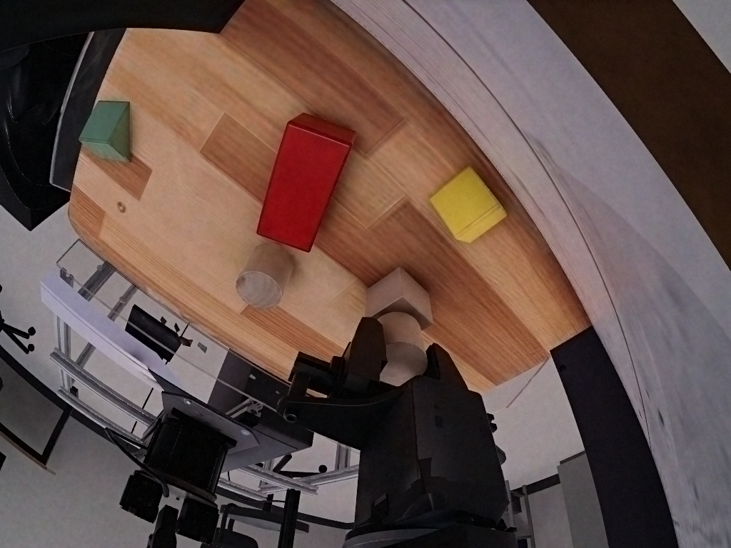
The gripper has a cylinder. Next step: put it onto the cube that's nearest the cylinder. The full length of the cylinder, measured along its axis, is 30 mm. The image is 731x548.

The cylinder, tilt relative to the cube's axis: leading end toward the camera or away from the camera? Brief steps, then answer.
If it were straight, the cylinder would be seen about 48° from end-on
It's seen about 33° from end-on
Its rear end leans 48 - 33 = 15° toward the camera, so its leading end points away from the camera
Answer: away
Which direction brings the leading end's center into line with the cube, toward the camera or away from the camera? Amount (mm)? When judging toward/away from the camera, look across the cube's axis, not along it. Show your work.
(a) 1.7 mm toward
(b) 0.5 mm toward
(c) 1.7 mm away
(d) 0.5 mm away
Leading end at (395, 333), cube at (399, 322)
Gap along the axis ≈ 6.5 mm
Pushed straight on, it lands at (395, 325)
Its miss has a component of 2.0 px away from the camera
Scale that way ≈ 1.17 px/mm
Offset = 2.0 / 1.17 = 1.7 mm
Answer: a
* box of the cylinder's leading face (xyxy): [371, 311, 420, 353]
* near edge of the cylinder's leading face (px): (394, 311)
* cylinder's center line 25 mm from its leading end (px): (398, 359)
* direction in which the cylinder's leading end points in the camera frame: [0.03, -0.39, 0.92]
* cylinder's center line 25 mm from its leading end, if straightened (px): (396, 367)
